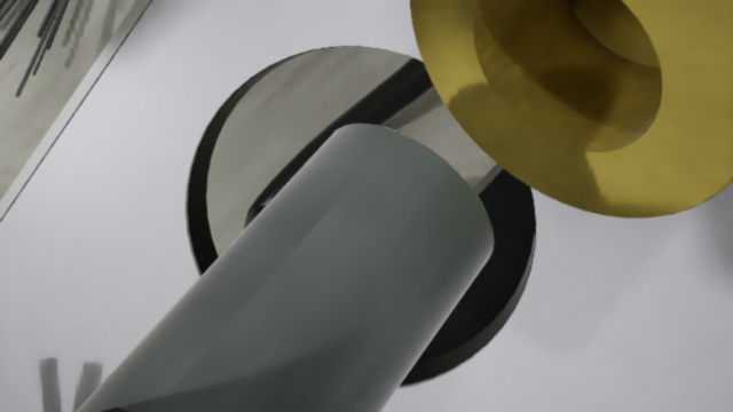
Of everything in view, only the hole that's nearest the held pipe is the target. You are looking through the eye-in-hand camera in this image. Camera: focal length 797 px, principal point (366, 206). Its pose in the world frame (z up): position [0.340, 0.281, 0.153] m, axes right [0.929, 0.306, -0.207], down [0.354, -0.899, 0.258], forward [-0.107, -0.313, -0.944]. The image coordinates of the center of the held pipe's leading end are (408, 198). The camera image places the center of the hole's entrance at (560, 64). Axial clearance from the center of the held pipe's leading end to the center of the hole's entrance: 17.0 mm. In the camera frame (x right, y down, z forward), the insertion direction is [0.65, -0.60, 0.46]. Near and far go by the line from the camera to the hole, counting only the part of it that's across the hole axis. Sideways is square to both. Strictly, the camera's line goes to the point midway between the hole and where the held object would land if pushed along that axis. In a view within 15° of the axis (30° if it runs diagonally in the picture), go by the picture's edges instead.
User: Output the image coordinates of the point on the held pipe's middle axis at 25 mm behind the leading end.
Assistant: (259, 382)
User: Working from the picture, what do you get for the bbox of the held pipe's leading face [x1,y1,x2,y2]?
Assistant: [327, 121, 495, 268]
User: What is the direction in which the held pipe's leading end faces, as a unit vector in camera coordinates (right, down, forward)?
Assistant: [0.57, -0.68, 0.46]
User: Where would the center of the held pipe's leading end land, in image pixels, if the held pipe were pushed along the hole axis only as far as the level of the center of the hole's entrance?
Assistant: (499, 112)
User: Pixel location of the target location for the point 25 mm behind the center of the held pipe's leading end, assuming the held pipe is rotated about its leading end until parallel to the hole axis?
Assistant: (237, 360)
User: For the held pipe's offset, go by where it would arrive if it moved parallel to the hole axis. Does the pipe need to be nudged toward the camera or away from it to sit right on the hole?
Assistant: Toward it
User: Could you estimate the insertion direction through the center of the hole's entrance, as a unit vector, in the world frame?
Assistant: [0.35, 0.59, -0.73]
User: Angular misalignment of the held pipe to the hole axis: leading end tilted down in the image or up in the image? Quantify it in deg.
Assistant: up, 7 degrees
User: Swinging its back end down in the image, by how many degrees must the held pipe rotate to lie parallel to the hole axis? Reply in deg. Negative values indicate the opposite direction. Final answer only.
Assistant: -7
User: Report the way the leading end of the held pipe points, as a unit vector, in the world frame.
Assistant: [0.24, 0.64, -0.73]
